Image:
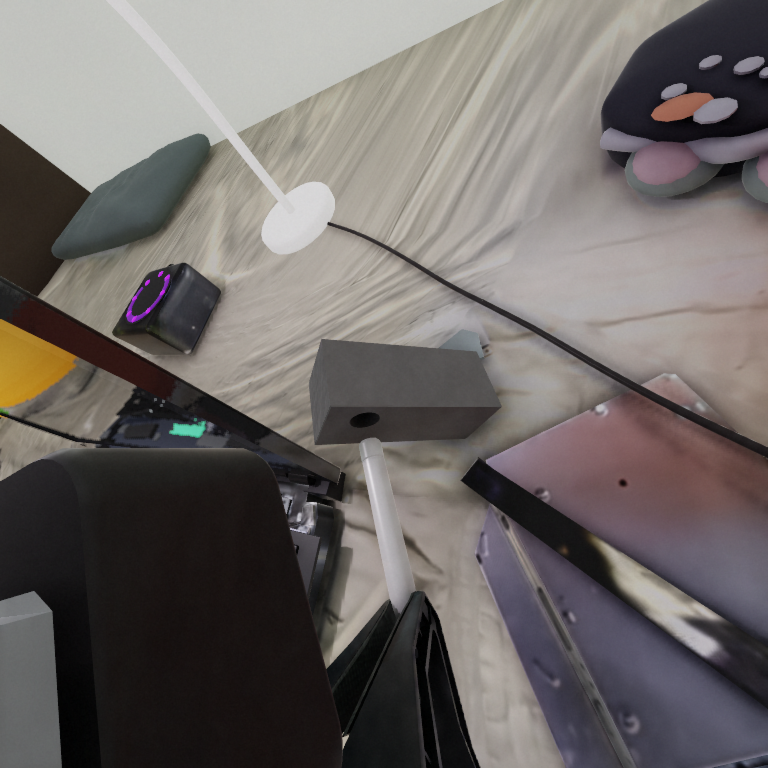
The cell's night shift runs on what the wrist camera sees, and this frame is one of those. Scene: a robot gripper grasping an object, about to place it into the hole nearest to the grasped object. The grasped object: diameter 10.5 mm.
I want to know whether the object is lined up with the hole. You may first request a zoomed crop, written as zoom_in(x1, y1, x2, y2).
zoom_in(290, 370, 430, 510)
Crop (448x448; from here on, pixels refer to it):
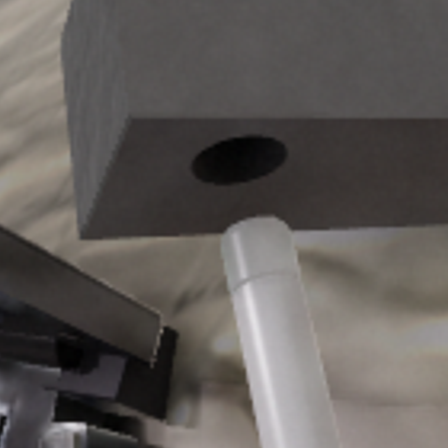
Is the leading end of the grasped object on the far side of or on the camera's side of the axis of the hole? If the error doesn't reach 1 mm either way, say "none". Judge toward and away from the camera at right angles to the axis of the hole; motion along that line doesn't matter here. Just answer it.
Far side
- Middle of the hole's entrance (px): (239, 161)
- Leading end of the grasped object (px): (253, 227)
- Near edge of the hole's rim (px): (234, 137)
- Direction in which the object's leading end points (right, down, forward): [-0.22, -0.82, 0.52]
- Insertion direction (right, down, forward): [-0.20, -0.82, 0.54]
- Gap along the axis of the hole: 8.8 mm
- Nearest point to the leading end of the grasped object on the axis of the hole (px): (249, 213)
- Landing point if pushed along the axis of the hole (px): (242, 175)
